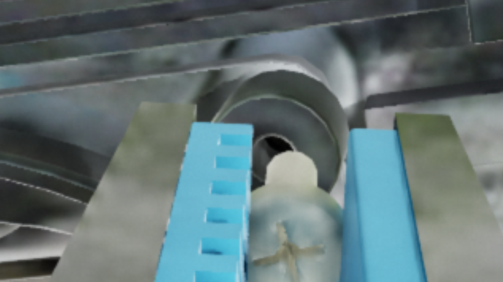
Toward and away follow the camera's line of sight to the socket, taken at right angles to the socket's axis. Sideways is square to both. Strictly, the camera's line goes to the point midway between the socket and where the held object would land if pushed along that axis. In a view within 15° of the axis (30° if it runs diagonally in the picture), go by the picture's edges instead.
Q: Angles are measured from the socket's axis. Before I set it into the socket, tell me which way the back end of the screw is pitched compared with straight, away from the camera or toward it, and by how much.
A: Toward the camera by 3°

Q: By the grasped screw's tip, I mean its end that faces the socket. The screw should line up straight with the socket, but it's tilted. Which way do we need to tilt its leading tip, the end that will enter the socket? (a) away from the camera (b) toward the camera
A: b

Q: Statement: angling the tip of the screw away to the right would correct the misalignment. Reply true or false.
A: true

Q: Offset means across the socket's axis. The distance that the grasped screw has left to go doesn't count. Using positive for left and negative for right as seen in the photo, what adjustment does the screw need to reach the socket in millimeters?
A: +1.9 mm

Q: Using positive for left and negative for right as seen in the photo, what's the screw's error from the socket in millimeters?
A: -1.9 mm

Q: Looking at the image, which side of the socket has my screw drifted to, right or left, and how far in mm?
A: Right, 1.9 mm

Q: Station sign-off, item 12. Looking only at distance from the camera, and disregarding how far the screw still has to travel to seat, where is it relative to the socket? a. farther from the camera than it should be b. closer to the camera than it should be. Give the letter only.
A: b

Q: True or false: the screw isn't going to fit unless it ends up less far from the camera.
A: False

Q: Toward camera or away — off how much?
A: 4.7 mm toward the camera.
